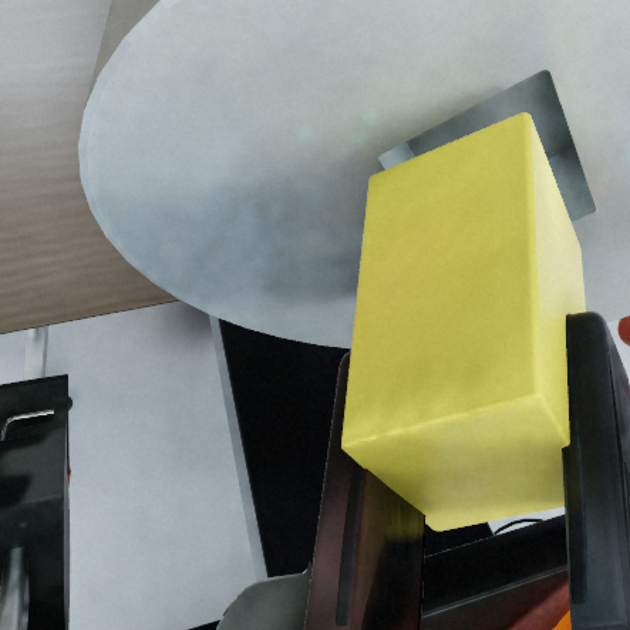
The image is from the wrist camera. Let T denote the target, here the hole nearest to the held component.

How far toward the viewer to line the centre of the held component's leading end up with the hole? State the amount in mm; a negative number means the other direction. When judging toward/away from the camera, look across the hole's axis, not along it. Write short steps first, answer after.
Leading end at (480, 213), hole at (493, 185)
Gap along the axis ≈ 4.6 mm
Pushed straight in, it lands at (476, 188)
Its miss has a component of 0.1 px away from the viewer
Scale that way ≈ 3.41 px/mm
Offset = 0.1 / 3.41 = 0.0 mm
=> 0.0
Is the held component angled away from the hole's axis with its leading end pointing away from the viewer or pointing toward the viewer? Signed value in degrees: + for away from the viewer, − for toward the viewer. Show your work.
If it were straight, the held component would be seen about 59° from end-on
It's seen about 59° from end-on
Its back end leans 59 - 59 = 0°
=> 0
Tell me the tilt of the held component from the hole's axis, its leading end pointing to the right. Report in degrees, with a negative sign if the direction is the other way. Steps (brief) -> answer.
Leading end at (480, 213)
30 mm back along its center line: (482, 412)
If it were straight, that would be at (507, 409)
The difference has a component of 25.3 px to the left
At about 7.48 px/mm, that's 25.3 / 7.48 = 3.4 mm
Its back end leans asin(3.4 / 30) = 7° that way, so its leading end points to the right
=> 7
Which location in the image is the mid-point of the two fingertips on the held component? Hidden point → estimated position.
(487, 365)
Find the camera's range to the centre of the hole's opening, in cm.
14.6 cm
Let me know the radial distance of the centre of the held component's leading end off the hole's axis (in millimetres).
2.8 mm
